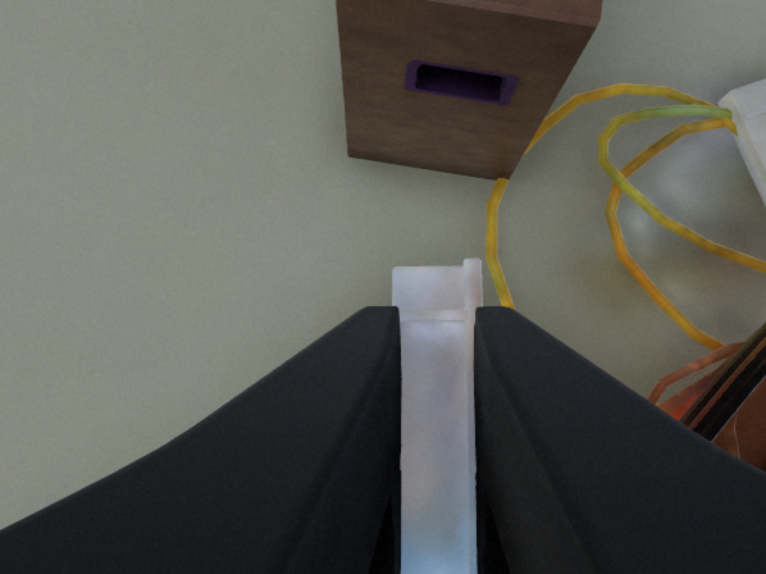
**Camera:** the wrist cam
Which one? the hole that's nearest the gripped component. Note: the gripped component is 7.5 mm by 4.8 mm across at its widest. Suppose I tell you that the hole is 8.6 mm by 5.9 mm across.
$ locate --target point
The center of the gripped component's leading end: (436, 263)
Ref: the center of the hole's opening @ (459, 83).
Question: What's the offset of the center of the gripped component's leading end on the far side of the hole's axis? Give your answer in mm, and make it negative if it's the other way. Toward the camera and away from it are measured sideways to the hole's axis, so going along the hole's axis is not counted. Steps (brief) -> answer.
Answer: Leading end at (436, 263), hole at (459, 83)
Gap along the axis ≈ 18.8 mm
Pushed straight in, it lands at (466, 64)
Its miss has a component of 19.4 px closer to the camera
Scale that way ≈ 4.51 px/mm
Offset = 19.4 / 4.51 = 4.3 mm
Answer: -4.3

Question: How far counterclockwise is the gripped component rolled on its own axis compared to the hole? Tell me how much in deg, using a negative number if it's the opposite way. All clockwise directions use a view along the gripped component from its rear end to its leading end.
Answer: +6

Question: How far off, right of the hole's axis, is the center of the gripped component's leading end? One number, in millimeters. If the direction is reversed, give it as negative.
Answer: +0.4
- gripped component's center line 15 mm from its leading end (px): (438, 443)
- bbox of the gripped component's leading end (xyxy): [392, 257, 481, 269]
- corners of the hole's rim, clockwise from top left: (417, 63), (508, 77), (498, 101), (414, 88)
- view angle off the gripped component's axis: 79°
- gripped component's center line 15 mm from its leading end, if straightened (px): (410, 441)
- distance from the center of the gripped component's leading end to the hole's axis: 4.3 mm
